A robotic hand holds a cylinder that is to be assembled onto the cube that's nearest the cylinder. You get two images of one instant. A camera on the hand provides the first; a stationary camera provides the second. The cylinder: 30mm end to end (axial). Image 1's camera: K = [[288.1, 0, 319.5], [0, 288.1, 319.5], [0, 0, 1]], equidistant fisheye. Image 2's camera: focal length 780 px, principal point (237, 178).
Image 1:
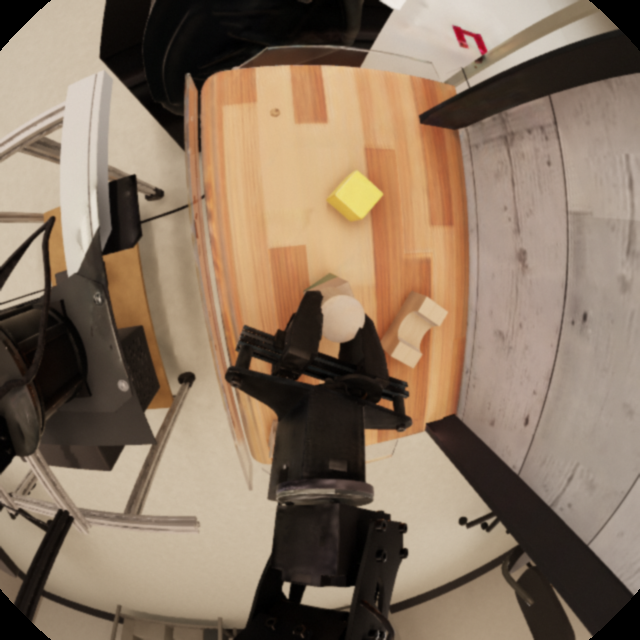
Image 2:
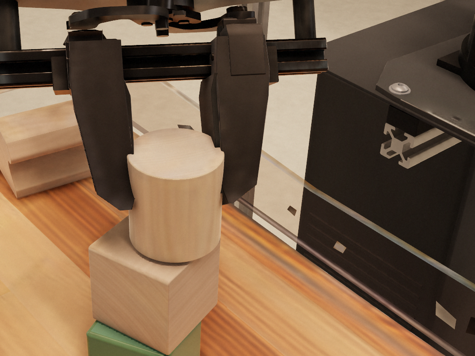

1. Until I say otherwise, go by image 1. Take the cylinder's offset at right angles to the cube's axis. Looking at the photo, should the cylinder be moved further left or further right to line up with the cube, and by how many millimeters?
Further right, 5.6 mm
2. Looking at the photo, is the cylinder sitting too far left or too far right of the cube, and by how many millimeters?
Too far left, 5.6 mm
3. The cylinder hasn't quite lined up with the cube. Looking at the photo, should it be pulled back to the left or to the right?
It should be pulled back to the right.
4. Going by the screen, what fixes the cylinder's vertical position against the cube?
Bring it lower
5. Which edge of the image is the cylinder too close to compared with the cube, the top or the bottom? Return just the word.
top
